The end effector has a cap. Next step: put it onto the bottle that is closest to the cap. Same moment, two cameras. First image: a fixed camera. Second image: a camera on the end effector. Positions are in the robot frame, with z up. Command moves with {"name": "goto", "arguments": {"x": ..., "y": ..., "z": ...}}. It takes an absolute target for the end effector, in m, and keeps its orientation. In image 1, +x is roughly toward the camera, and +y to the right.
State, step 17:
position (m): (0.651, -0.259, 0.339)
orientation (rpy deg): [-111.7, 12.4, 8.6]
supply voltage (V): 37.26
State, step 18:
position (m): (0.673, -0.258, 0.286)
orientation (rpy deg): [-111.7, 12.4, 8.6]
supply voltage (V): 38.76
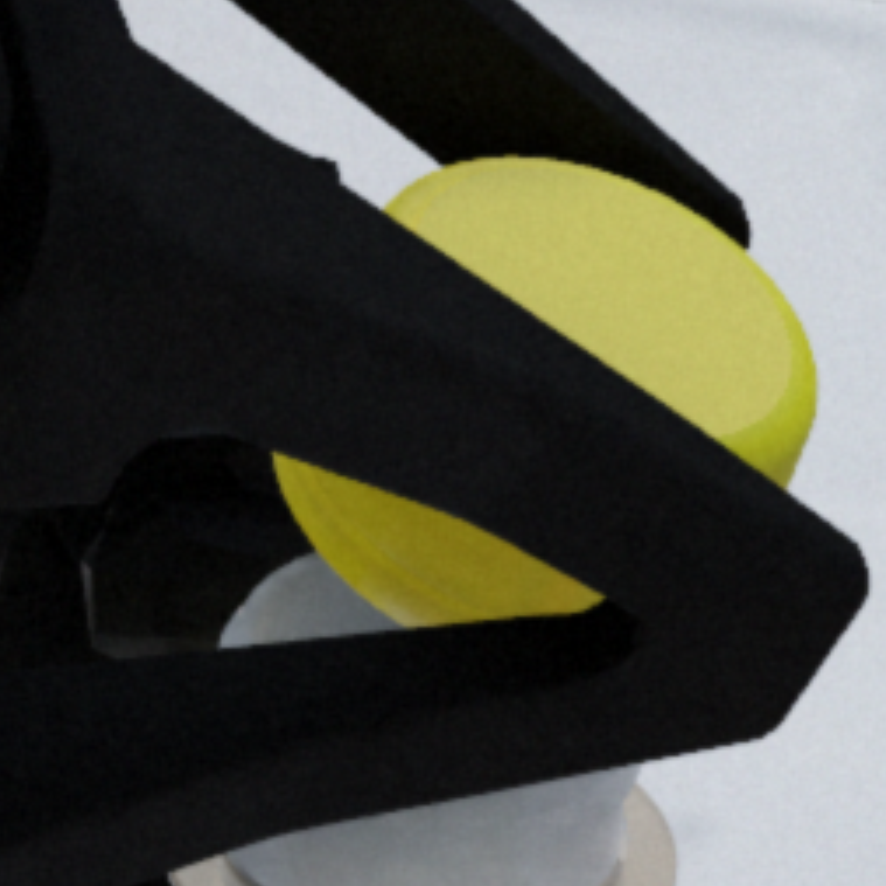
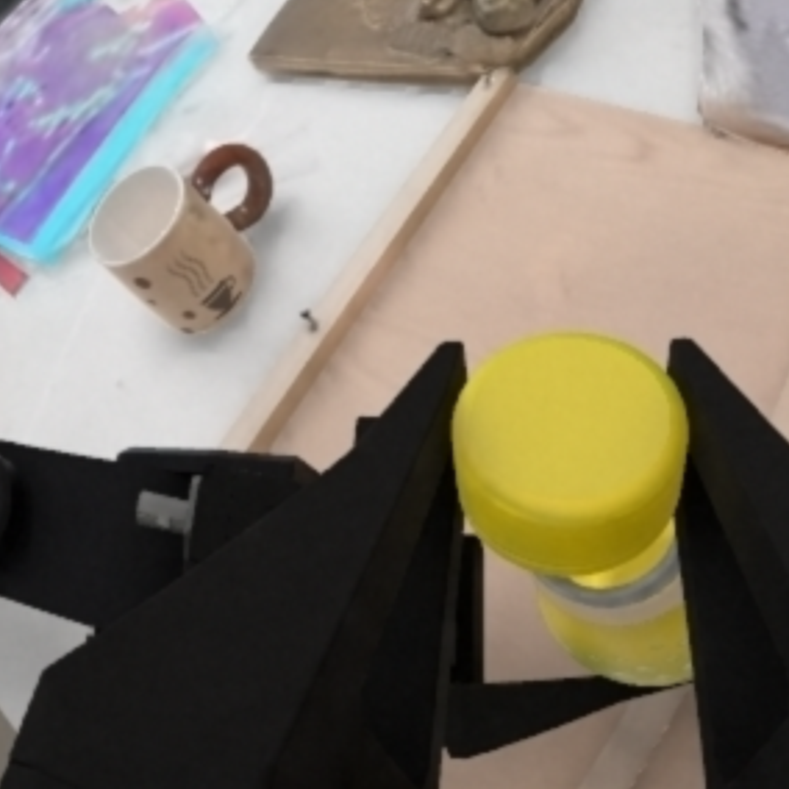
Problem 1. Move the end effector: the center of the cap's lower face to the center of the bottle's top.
{"name": "goto", "arguments": {"x": 0.677, "y": -0.262, "z": 0.279}}
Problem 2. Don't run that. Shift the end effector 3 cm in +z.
{"name": "goto", "arguments": {"x": 0.673, "y": -0.258, "z": 0.316}}
